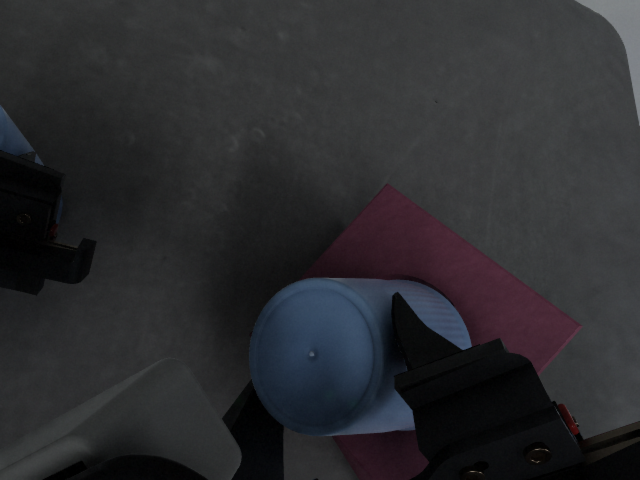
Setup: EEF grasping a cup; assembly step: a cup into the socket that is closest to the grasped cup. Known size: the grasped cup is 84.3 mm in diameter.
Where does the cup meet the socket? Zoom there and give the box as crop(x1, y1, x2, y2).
crop(250, 150, 580, 480)
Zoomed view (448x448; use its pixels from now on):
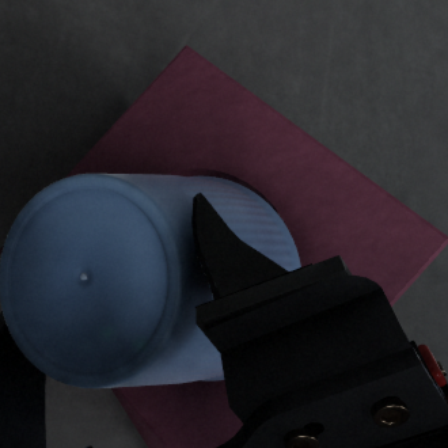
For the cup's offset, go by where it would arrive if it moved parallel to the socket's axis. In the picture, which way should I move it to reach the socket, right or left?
left
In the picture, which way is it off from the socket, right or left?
right
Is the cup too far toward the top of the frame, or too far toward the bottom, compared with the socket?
Too far toward the bottom
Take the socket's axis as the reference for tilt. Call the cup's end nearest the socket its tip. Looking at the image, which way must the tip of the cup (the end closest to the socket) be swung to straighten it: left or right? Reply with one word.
left
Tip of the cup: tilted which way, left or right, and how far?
8° to the right
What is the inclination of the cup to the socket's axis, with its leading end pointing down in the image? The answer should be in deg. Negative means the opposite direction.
-5
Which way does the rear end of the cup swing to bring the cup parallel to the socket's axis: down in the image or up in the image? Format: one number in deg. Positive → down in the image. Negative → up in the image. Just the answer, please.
-5
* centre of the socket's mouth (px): (193, 263)
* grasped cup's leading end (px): (199, 274)
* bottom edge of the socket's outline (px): (199, 368)
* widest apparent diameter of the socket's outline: 200 px
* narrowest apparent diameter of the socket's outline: 193 px
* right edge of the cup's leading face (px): (302, 271)
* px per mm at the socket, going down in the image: 2.3
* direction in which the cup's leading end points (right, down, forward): [0.45, 0.21, 0.87]
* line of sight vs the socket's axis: 12 degrees
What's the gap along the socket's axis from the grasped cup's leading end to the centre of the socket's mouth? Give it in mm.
Hard to tell from nearly end-on: roughly 0 to 28 mm. A side view would help.
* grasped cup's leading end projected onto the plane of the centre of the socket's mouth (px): (202, 275)
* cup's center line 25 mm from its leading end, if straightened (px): (188, 268)
